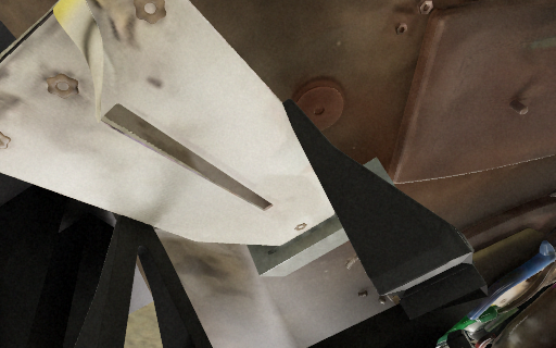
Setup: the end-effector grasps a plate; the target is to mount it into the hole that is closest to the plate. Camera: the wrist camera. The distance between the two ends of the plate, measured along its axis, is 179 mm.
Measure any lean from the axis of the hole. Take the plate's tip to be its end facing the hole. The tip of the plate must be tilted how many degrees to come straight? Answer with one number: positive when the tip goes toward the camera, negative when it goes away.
-6°

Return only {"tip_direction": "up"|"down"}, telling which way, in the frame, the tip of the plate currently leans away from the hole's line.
{"tip_direction": "down"}
